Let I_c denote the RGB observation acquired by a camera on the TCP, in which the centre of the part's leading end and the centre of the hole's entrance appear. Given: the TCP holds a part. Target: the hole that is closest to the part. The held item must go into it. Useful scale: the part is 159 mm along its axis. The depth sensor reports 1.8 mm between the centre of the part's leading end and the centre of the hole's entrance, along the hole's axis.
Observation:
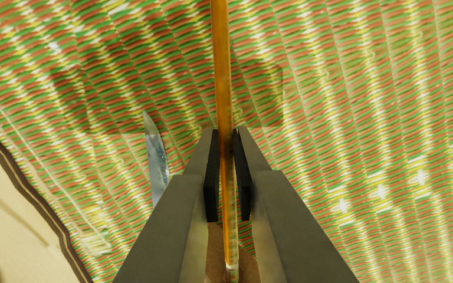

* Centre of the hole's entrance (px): (233, 275)
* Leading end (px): (233, 280)
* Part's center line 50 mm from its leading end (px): (229, 200)
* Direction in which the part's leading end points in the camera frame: [0.05, 0.99, 0.16]
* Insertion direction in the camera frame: [0.04, 0.98, 0.21]
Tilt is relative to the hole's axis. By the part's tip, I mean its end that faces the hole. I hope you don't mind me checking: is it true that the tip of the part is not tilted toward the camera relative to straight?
No
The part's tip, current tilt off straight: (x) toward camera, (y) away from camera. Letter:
x
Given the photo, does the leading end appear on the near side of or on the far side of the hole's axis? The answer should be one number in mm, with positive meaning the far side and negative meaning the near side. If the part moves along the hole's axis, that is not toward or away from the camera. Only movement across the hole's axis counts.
-4.3
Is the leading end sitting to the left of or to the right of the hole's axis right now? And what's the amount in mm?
Left, 0.4 mm
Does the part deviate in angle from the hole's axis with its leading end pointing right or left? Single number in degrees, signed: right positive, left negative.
0
